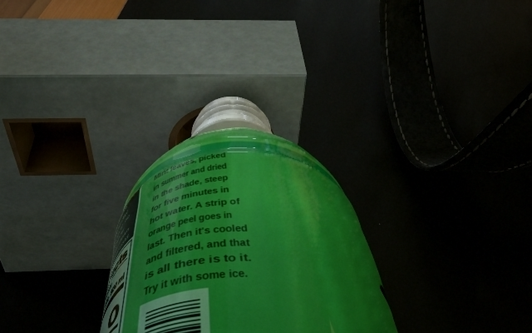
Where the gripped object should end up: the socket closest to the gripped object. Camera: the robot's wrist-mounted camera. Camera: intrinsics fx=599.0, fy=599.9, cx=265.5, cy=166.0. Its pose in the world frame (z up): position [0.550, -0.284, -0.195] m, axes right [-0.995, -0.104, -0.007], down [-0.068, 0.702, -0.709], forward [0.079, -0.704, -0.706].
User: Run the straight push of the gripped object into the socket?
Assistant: Not yet. Tilt the gripped object's back end 10° farther from the camera, pivoting on its leading end. Move the gripped object 4 mm left and 16 mm farther from the camera. Then push it straight in.
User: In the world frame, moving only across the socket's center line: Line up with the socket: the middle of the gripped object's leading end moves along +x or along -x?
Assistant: +x
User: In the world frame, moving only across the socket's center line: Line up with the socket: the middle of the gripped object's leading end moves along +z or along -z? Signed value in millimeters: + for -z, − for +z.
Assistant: 16
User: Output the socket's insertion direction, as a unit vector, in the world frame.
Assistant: [0.19, -0.98, 0.00]
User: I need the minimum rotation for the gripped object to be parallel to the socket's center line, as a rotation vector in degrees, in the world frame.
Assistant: [-10, -2, 0]
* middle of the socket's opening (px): (222, 145)
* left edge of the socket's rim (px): (175, 148)
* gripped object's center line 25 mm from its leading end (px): (233, 167)
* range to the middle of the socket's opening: 23.1 cm
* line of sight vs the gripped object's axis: 31°
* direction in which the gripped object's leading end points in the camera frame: [-0.07, -0.57, 0.82]
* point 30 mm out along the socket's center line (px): (224, 204)
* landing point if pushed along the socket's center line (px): (230, 113)
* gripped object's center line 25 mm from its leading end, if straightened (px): (234, 177)
